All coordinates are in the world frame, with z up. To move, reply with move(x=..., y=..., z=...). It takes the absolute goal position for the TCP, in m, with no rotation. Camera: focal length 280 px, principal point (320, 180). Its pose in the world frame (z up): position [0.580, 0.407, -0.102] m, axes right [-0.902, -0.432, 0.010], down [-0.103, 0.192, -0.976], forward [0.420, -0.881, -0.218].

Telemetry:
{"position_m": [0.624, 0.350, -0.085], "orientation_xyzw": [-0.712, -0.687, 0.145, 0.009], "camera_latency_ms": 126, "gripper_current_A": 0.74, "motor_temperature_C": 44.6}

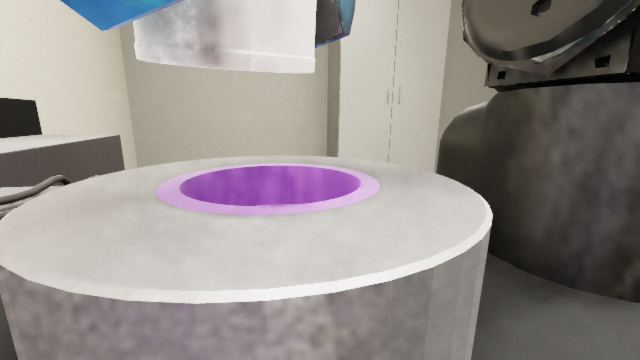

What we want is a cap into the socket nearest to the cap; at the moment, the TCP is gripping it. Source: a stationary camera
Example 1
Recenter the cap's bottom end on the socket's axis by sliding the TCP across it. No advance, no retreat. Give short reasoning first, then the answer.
Now at [0.624, 0.350, -0.085]
Move by [-0.009, -0.003, 0.000]
x: 0.624 - 0.009 = 0.615
y: 0.350 - 0.003 = 0.347
z: -0.085 + 0.000 = -0.085
Answer: move(x=0.615, y=0.347, z=-0.085)
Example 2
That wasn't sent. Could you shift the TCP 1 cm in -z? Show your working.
Now at [0.624, 0.350, -0.085]
Move by [0.000, 0.000, -0.010]
x: 0.624 + 0.000 = 0.624
y: 0.350 + 0.000 = 0.350
z: -0.085 - 0.010 = -0.095
Answer: move(x=0.624, y=0.350, z=-0.095)
